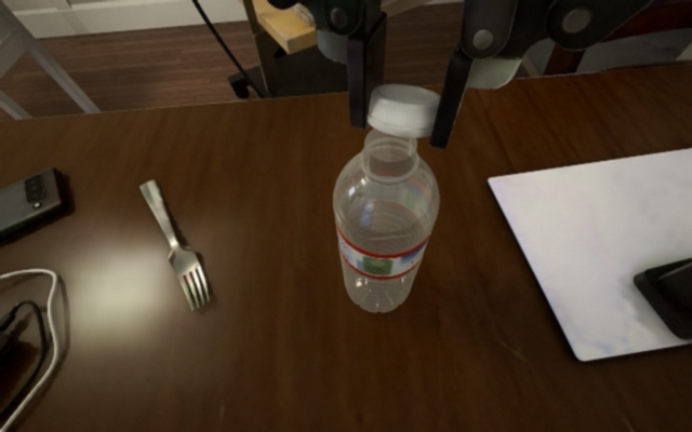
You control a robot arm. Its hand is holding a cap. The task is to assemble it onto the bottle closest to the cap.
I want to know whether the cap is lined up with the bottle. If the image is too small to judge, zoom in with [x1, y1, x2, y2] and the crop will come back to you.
[330, 50, 480, 200]
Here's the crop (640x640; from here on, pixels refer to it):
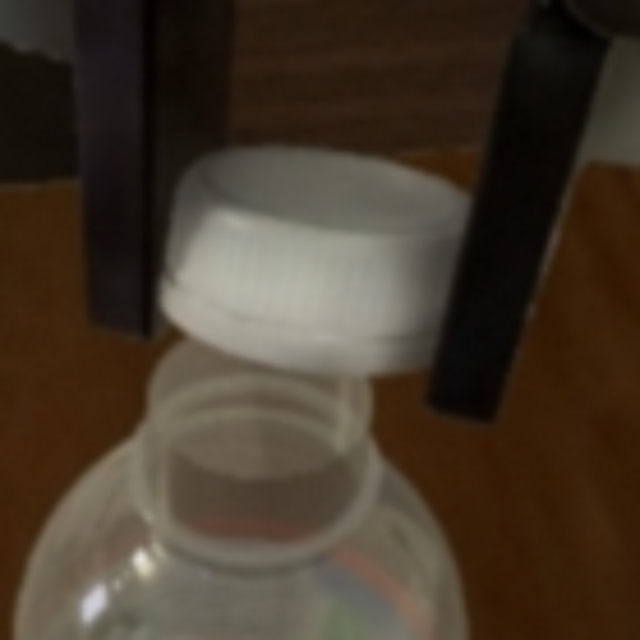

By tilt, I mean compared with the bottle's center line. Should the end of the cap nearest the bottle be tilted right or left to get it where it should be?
right

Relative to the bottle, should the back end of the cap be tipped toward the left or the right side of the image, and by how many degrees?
Toward the left side, 5 degrees

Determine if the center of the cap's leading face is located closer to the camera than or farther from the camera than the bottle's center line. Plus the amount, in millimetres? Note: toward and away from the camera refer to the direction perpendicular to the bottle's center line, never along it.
Closer, 6.6 mm

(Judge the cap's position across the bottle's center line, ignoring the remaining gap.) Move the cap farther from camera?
Yes

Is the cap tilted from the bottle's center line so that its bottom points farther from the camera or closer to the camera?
Closer
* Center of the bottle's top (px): (259, 395)
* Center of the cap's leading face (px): (306, 313)
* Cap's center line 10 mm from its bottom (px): (328, 206)
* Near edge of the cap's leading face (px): (307, 373)
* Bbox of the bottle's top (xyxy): [147, 318, 373, 479]
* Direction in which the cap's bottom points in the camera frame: [-0.09, 0.78, 0.62]
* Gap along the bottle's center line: 17.4 mm
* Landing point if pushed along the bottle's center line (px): (290, 442)
